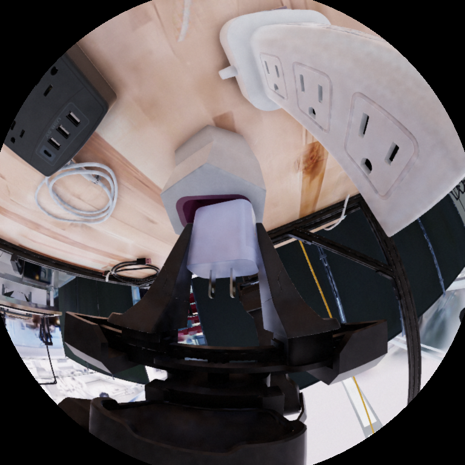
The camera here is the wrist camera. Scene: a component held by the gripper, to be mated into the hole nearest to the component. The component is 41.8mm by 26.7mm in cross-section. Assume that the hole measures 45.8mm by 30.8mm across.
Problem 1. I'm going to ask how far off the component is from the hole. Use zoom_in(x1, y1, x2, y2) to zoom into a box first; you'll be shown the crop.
zoom_in(140, 170, 310, 340)
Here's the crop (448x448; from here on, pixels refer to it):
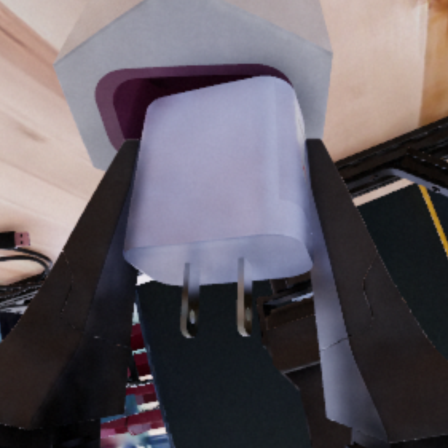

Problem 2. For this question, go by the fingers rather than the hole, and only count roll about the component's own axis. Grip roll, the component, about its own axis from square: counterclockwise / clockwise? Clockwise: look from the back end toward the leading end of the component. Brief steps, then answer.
Across its leading end, its midline runs from x=157, y=131 to x=299, y=104
Square in the fingers, that would run from x=151, y=118 to x=300, y=118
So it's rolled about 16° counterclockwise
Answer: Counterclockwise

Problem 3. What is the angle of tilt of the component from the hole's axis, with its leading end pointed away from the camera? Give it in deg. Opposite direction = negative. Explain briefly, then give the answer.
If it were straight, the component would be seen about 43° from end-on
It's seen about 50° from end-on
Its back end leans 50 - 43 = 7° away from the camera, so its leading end points towards the camera
Answer: -7

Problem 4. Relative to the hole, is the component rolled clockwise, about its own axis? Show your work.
Across its leading end, its midline runs from x=157, y=131 to x=299, y=104
Matched to the hole, that would run from x=151, y=119 to x=300, y=117
So it's rolled about 15° counterclockwise
Answer: No

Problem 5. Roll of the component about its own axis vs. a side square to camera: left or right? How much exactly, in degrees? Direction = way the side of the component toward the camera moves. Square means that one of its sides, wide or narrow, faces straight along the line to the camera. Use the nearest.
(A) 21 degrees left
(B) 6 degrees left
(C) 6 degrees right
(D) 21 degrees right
A

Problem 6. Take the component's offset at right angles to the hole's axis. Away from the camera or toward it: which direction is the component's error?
Toward the camera.

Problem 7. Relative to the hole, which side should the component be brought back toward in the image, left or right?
Left
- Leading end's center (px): x=225, y=118
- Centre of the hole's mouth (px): x=194, y=118
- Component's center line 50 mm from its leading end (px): x=217, y=294
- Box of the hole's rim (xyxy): [112, 74, 275, 155]
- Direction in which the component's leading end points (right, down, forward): [0.01, -0.83, 0.56]
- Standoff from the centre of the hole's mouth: 2.1 mm
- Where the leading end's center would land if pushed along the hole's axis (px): x=225, y=112
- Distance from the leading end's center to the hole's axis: 9.0 mm
